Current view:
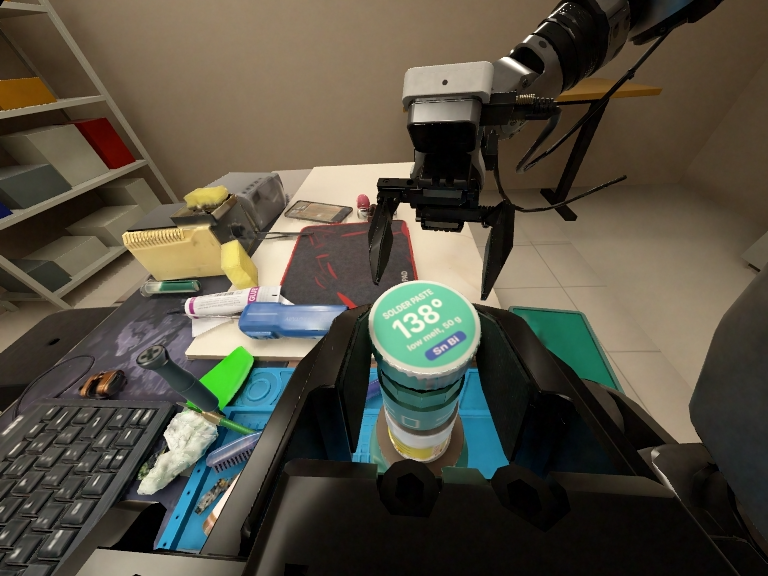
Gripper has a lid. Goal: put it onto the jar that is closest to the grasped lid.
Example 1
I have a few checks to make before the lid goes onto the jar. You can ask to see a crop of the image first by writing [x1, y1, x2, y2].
[340, 270, 490, 420]
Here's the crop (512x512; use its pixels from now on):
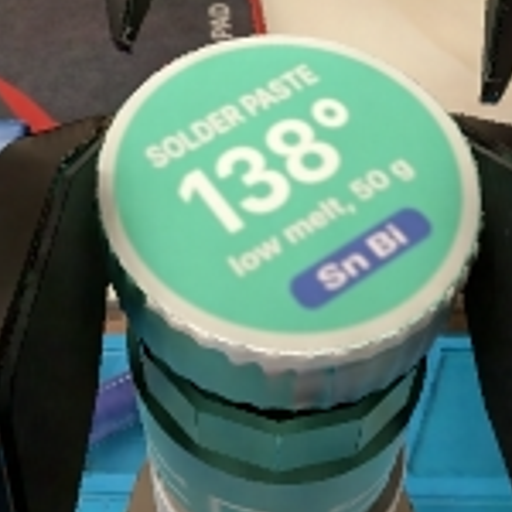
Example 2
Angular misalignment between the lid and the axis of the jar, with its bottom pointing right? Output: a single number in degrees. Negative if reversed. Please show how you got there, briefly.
Bottom at x=279, y=234
10 mm back along its center line: x=283, y=182
If it were straight, that would be at x=282, y=176
The difference has a component of 1.2 px right
At about 10.11 px/mm, that's 1.2 / 10.11 = 0.1 mm
Its top leans asin(0.1 / 10) = 1° that way, so its bottom points left
=> -1
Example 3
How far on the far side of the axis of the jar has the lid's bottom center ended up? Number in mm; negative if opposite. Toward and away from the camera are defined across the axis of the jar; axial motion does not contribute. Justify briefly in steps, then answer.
Bottom at x=279, y=234, jar at x=275, y=288
Gap along the axis ≈ 5.4 mm
Pushed straight on, it lands at x=277, y=262
Its miss has a component of 26.1 px away from the camera
Scale that way ≈ 7.76 px/mm
Offset = 26.1 / 7.76 = 3.4 mm
=> 3.4
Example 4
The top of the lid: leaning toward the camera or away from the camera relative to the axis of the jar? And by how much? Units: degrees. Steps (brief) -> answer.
Bottom at x=279, y=234
10 mm back along its center line: x=283, y=182
If it were straight, that would be at x=282, y=176
The difference has a component of 6.4 px toward the camera
At about 7.84 px/mm, that's 6.4 / 7.84 = 0.8 mm
Its top leans asin(0.8 / 10) = 5° that way, so its bottom points away from the camera
=> Toward, 5°
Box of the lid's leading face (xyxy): [105, 99, 461, 410]
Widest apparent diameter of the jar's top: 299 px
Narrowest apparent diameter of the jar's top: 256 px
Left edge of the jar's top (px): x=130, y=274
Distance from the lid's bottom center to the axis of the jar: 3.4 mm
